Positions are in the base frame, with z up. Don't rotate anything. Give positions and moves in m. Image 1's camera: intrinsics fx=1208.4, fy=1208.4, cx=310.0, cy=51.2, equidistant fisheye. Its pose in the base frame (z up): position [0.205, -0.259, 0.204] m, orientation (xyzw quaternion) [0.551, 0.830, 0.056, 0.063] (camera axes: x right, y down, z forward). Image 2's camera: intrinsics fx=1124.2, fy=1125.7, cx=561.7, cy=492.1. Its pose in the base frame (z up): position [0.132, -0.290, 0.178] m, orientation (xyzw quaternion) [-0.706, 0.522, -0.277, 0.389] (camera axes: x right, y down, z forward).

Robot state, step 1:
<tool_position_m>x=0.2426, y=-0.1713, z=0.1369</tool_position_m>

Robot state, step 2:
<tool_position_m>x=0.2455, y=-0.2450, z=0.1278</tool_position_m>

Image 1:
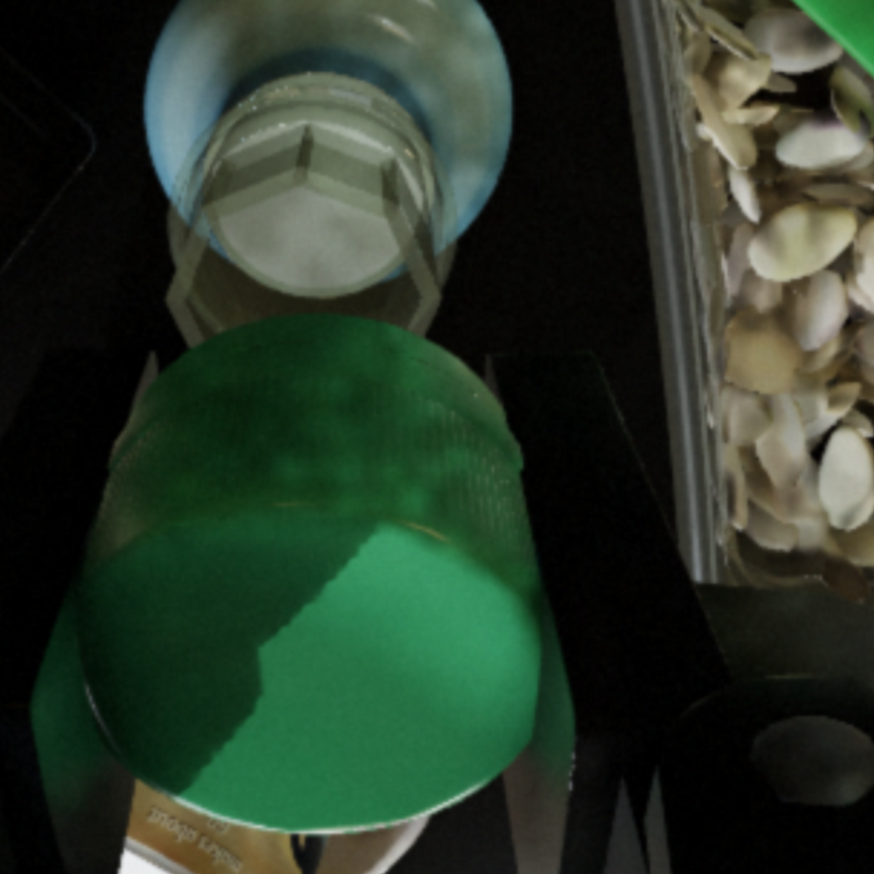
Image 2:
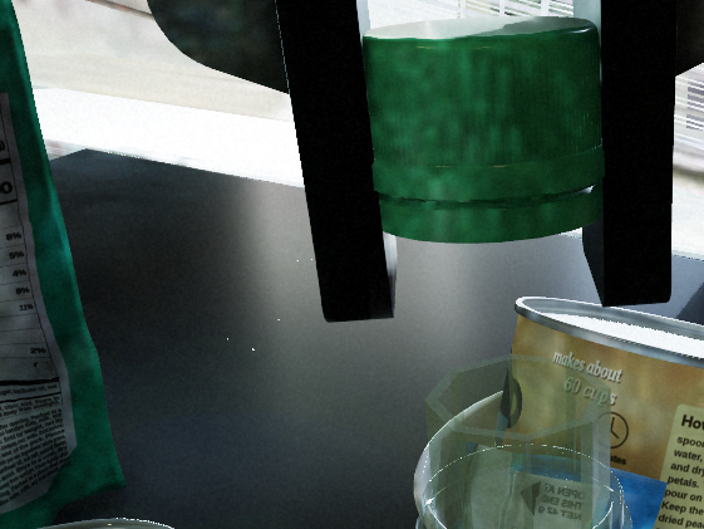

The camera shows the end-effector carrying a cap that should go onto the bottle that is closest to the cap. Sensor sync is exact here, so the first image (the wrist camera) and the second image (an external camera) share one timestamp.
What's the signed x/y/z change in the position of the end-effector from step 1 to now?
x=0.0029, y=-0.0737, z=-0.0091
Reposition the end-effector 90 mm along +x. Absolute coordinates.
x=0.3355, y=-0.2450, z=0.1278
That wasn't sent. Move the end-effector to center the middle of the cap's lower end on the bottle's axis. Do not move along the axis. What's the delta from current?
x=-0.0041, y=-0.0038, z=0.0000
